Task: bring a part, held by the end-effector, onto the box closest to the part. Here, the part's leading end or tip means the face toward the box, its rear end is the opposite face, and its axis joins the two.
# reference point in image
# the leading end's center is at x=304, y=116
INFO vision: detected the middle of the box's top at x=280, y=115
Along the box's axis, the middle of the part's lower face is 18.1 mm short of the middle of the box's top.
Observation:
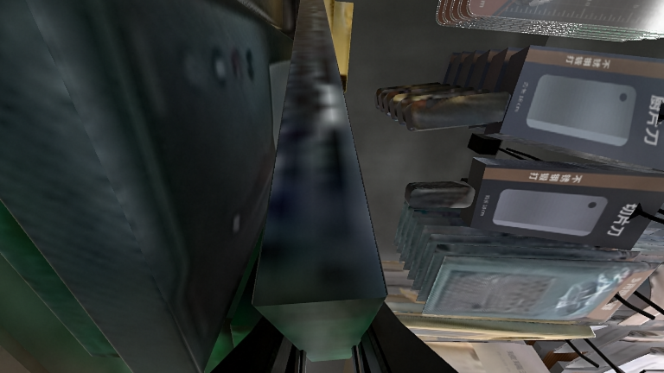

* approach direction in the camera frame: [-1.00, -0.06, -0.05]
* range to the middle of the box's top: 19.2 cm
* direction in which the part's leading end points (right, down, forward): [-1.00, 0.06, -0.03]
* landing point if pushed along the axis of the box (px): x=280, y=114

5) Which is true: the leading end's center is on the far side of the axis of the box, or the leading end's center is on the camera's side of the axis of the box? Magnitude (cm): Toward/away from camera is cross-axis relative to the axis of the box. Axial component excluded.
Unclear from this view: probably between 0.40 cm to the camera's side and 1.40 cm to the far side. A closer look or another angle would help.

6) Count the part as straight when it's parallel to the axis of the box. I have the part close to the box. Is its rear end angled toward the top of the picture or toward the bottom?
Top

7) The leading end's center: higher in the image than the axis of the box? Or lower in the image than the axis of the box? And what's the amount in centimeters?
higher, 0.08 cm

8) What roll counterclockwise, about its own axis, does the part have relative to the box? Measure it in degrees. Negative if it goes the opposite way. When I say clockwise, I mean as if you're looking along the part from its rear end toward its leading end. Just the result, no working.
+19

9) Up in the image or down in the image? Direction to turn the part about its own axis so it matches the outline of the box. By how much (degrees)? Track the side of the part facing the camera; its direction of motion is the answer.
up, 19°
